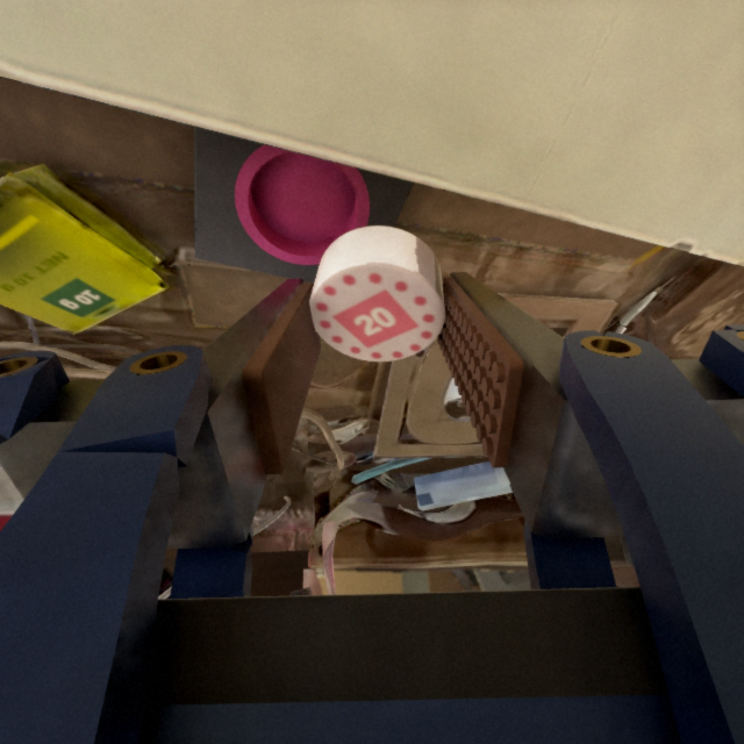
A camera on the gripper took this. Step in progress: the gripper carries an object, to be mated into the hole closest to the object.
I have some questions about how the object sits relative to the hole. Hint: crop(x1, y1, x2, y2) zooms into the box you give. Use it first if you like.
crop(180, 0, 540, 360)
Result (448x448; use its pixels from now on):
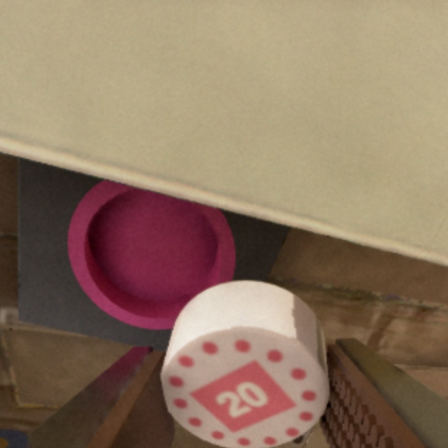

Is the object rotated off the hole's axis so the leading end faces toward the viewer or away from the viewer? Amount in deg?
Away, 1.4°

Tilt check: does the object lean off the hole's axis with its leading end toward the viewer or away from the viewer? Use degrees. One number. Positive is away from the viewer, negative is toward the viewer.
+1.4

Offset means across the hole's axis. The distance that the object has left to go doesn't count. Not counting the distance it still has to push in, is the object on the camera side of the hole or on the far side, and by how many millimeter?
On the far side, 2.1 mm.

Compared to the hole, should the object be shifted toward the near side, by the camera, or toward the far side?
Toward the near side, 2.1 mm.

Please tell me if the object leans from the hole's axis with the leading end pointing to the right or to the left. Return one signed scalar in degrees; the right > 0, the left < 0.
+10.2

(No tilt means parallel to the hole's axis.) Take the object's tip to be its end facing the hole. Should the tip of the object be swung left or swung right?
It should be swung left.
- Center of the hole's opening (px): (154, 261)
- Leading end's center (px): (247, 351)
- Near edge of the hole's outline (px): (142, 188)
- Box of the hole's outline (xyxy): [84, 189, 220, 318]
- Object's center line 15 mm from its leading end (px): (243, 397)
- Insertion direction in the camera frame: [-0.11, -0.80, 0.59]
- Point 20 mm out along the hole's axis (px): (154, 304)
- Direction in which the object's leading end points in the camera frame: [0.07, -0.79, 0.61]

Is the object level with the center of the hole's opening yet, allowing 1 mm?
No
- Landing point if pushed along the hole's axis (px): (231, 263)
